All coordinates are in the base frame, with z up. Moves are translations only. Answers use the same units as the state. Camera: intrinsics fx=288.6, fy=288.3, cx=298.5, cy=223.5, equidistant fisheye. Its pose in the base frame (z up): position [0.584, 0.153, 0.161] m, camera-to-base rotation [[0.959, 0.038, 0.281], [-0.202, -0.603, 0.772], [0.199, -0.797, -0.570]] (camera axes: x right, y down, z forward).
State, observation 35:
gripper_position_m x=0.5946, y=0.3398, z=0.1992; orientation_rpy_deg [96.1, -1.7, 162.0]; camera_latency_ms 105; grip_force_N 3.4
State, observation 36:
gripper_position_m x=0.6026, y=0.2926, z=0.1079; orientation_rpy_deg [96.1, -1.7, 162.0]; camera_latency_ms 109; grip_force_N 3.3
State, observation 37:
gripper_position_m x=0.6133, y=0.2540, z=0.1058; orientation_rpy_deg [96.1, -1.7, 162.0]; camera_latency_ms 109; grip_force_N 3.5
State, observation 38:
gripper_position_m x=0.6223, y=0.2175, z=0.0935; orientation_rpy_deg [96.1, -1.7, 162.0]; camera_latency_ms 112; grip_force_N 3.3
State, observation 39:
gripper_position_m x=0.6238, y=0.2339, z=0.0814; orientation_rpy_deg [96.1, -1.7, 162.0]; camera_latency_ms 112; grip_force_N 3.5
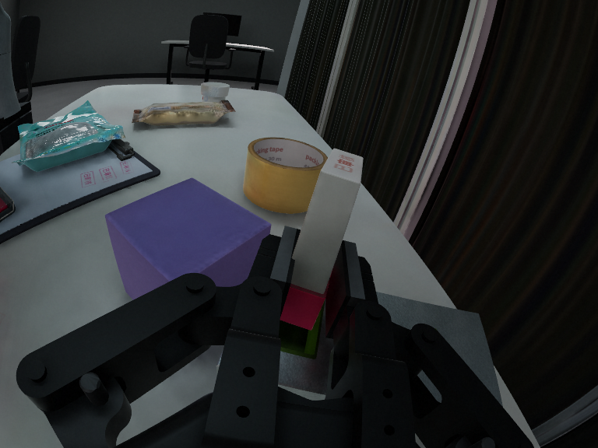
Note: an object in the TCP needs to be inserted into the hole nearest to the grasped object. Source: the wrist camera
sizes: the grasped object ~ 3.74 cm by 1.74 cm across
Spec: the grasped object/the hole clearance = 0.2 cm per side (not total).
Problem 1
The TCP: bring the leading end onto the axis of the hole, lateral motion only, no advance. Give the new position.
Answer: x=0.6256, y=0.2334, z=0.0814
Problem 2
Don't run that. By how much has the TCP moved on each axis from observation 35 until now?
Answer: x=0.0292, y=-0.1059, z=-0.1178
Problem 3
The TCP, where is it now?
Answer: x=0.6238, y=0.2339, z=0.0814
